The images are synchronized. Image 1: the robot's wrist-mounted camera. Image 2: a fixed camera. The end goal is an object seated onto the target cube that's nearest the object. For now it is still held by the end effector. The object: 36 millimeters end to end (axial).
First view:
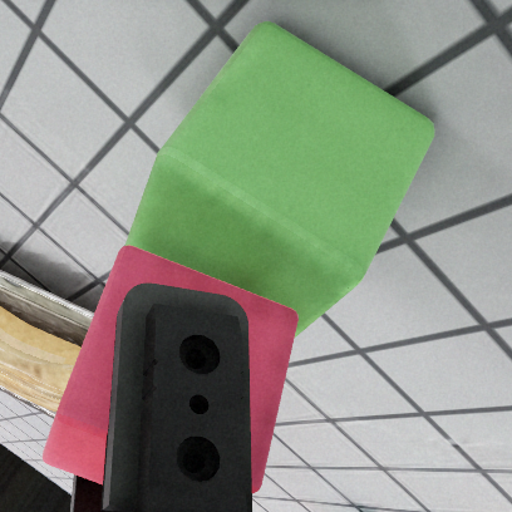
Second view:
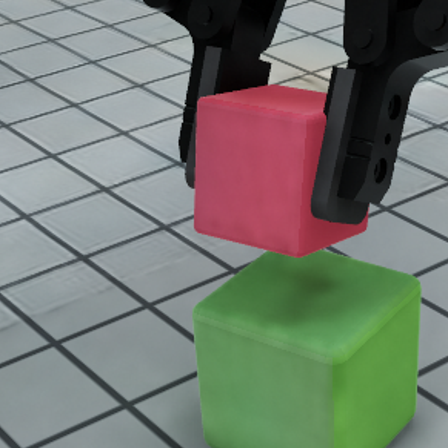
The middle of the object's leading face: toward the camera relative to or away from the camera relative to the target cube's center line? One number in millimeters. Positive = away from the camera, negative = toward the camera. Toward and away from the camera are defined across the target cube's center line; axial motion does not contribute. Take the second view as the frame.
2.8

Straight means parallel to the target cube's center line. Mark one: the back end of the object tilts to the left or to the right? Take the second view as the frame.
right

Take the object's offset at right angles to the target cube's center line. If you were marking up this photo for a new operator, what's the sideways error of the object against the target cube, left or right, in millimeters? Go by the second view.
Left, 6.8 mm

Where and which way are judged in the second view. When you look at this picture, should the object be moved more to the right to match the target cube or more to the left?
right

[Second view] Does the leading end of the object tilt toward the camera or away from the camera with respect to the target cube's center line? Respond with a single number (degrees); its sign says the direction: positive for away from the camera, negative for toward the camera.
-12

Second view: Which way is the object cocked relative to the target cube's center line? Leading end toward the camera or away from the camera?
Toward
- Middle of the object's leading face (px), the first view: x=186, y=315
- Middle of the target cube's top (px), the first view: x=217, y=277
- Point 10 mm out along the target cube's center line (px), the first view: x=197, y=309
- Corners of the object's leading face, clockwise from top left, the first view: x=123, y=238, x=303, y=309, x=234, y=373, x=94, y=319
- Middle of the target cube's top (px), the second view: x=307, y=289
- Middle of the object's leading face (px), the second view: x=281, y=232
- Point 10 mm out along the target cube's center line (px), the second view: x=306, y=258
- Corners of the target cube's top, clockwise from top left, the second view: x=190, y=304, x=282, y=235, x=421, y=274, x=336, y=353
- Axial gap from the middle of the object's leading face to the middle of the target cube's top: 16.8 mm
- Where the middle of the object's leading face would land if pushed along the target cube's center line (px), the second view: x=283, y=285
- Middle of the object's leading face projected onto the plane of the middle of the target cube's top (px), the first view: x=222, y=258
